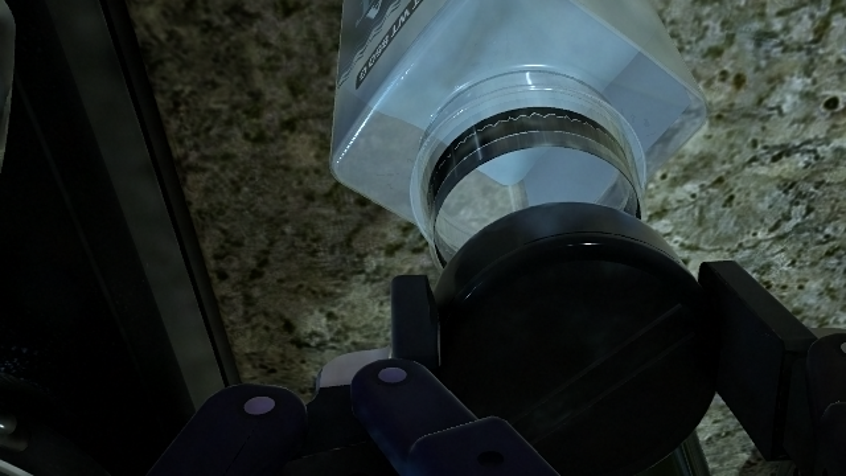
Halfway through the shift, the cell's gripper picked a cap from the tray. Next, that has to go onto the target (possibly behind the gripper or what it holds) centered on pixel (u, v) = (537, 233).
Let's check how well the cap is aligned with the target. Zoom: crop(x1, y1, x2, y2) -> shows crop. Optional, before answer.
crop(380, 26, 830, 476)
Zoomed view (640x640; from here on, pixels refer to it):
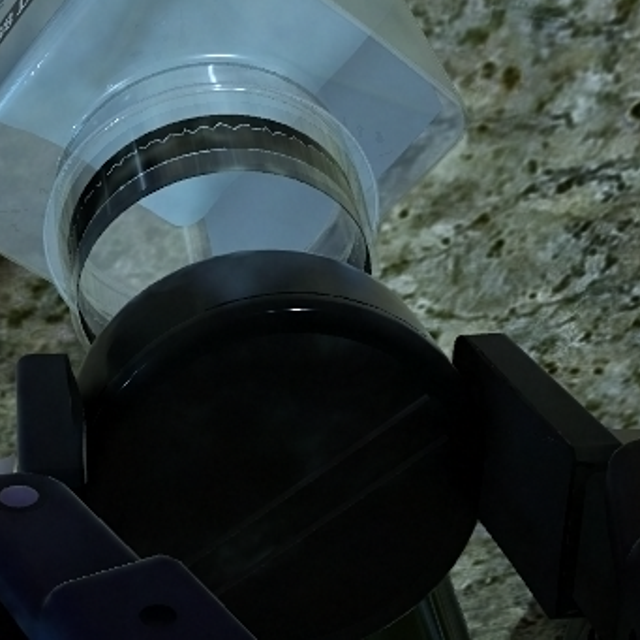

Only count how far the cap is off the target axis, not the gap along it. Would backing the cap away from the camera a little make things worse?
Yes

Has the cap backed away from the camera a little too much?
Yes

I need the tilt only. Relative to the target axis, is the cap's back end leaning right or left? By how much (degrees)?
right, 4.3°

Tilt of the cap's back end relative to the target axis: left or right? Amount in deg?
right, 4.3°

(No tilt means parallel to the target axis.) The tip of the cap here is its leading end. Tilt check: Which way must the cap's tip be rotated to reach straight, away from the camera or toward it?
The tip must be rotated 16.1° toward the camera.

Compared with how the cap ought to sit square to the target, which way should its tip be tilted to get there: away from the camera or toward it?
Toward it

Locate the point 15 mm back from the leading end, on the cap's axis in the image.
[275, 479]

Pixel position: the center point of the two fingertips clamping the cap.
[258, 400]

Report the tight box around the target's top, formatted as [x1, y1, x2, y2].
[67, 161, 380, 407]

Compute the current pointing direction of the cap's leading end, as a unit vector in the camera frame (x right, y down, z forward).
[-0.04, -0.39, 0.92]

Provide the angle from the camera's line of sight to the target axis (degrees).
40.3°

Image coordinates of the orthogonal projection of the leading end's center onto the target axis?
[246, 396]

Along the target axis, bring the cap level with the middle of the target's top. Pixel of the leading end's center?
[231, 322]

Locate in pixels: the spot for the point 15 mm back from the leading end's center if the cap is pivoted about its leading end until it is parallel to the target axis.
[272, 504]
